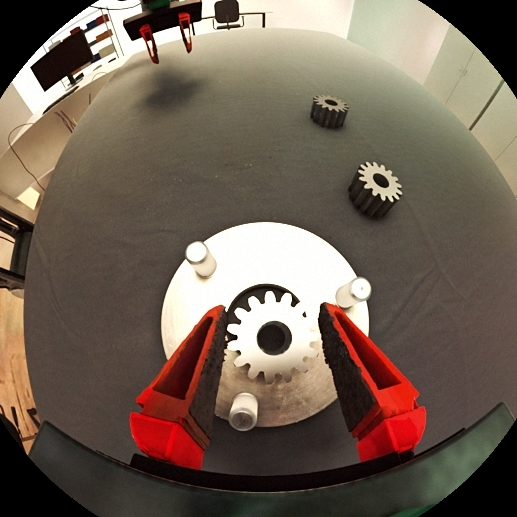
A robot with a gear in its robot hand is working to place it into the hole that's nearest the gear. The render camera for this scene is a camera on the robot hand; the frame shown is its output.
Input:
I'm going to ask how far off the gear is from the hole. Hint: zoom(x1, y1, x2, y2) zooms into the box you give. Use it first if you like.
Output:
zoom(190, 240, 370, 420)
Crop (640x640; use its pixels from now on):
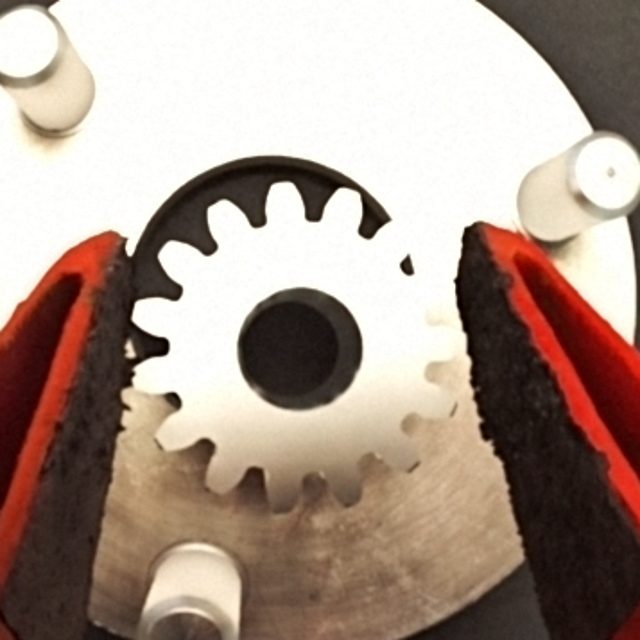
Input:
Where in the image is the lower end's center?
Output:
(289, 349)
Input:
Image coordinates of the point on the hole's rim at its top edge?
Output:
(271, 153)
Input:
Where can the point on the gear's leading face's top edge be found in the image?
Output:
(288, 216)
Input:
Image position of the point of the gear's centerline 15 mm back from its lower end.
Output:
(295, 348)
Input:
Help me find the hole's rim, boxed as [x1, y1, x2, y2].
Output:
[126, 154, 416, 441]
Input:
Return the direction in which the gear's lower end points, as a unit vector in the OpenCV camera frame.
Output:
[0.01, 0.37, 0.93]
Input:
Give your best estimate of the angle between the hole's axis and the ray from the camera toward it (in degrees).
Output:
3
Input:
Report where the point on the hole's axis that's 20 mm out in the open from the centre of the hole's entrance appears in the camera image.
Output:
(276, 292)
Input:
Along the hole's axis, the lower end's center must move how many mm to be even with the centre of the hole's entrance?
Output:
Hard to tell when looking along the axis: about 1 to 15 mm. A side view would settle it.
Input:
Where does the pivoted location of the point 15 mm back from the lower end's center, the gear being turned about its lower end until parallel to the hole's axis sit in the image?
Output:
(295, 352)
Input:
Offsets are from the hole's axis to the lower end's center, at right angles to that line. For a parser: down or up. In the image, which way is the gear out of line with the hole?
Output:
down
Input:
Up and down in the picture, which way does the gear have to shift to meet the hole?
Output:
Up
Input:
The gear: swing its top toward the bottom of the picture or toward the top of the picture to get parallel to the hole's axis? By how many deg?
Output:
2 degrees down
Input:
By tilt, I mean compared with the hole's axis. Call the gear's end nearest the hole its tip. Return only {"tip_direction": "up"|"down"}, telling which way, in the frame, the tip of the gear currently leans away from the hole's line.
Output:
{"tip_direction": "down"}
